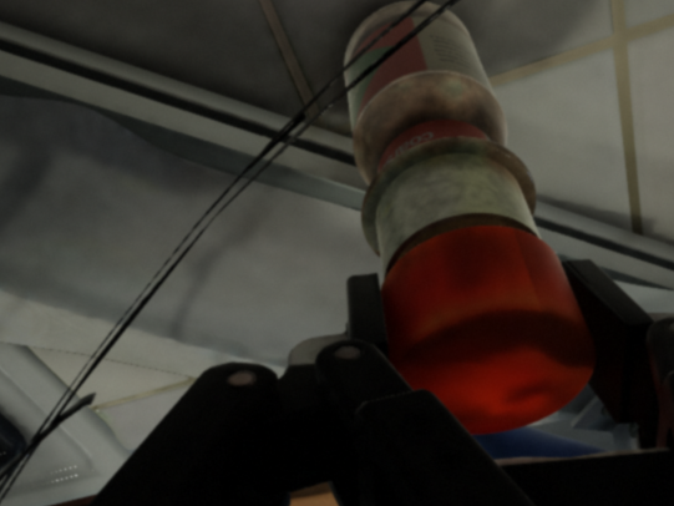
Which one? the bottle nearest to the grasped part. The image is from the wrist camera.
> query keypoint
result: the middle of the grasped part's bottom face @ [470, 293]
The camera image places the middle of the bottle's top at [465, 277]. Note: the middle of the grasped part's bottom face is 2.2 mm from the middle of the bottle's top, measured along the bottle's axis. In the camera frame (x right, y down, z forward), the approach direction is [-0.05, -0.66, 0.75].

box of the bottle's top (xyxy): [383, 212, 547, 332]
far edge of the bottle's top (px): [479, 329]
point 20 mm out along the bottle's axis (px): [483, 342]
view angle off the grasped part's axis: 48 deg
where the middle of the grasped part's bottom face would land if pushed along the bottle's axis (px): [468, 287]
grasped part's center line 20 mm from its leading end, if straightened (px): [488, 360]
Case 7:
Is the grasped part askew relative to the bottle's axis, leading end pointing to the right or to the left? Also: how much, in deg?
0 deg
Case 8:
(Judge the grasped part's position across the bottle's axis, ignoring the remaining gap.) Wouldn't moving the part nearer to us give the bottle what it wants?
Yes
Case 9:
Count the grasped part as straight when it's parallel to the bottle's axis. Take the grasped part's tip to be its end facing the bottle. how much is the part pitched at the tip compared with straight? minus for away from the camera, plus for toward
+2°
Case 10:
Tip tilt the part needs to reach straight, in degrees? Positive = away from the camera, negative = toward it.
+2°
